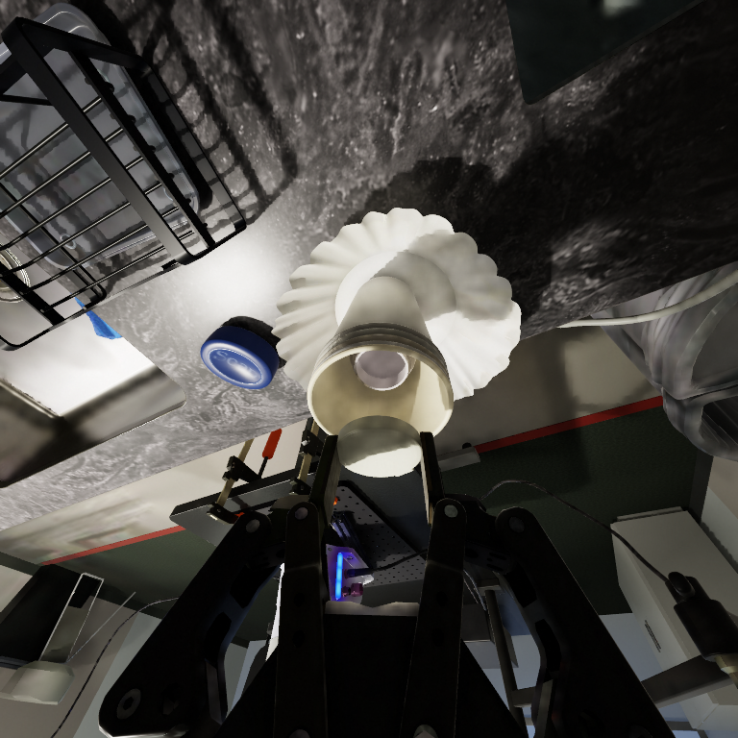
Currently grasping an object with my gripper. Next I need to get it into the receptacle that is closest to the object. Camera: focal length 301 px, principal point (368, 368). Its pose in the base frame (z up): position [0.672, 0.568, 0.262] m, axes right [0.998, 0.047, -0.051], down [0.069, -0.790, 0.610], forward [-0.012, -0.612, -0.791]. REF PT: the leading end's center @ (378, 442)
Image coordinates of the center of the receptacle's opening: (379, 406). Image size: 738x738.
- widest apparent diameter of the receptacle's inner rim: 137 px
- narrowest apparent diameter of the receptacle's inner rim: 97 px
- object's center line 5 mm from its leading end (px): (378, 450)
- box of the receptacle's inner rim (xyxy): [311, 350, 447, 449]
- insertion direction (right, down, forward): [0.05, -0.61, 0.79]
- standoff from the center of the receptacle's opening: 26 mm
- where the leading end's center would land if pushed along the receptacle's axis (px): (380, 406)
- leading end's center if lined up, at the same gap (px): (377, 442)
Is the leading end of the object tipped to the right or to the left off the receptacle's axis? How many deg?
1° left
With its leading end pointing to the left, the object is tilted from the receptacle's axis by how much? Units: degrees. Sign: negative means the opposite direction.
1
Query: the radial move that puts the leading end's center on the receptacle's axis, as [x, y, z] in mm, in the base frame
[-0.5, -0.3, 0.0]
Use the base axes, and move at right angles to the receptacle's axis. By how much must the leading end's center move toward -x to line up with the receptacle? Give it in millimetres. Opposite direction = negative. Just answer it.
0
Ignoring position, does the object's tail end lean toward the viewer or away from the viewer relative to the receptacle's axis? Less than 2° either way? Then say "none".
away
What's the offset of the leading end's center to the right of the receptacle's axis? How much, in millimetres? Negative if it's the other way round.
0
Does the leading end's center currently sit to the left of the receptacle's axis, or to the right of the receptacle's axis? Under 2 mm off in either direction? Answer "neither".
neither
